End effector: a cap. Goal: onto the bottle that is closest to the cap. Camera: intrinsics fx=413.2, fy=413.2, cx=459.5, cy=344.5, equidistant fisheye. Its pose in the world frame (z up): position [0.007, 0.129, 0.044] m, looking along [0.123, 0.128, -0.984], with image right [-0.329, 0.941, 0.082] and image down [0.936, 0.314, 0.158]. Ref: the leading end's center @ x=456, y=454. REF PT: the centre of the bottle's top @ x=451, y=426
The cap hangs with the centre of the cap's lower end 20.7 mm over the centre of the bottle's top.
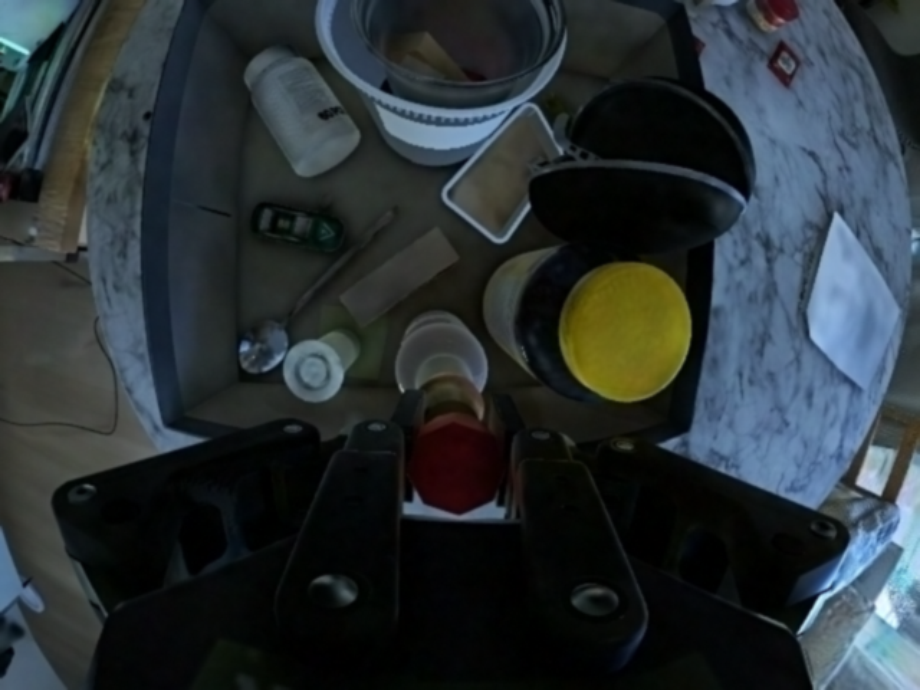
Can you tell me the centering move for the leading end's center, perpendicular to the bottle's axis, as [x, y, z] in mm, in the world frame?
[-0.5, -0.1, 0.0]
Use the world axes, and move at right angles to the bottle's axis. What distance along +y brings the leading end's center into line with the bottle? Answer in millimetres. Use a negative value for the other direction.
-0.1
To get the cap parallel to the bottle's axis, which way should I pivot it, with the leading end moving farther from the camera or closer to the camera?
Closer
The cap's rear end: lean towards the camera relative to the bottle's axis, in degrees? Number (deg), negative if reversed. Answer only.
+9.1
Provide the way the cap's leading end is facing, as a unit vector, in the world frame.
[0.12, 0.11, -0.99]
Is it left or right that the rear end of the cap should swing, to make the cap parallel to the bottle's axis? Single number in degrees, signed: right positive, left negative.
+2.0
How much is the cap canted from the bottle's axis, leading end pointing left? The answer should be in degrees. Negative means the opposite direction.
-2.0
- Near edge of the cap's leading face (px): x=448, y=412
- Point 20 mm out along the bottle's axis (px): x=456, y=451
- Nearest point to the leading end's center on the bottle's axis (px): x=456, y=452
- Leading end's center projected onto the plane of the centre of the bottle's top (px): x=451, y=428
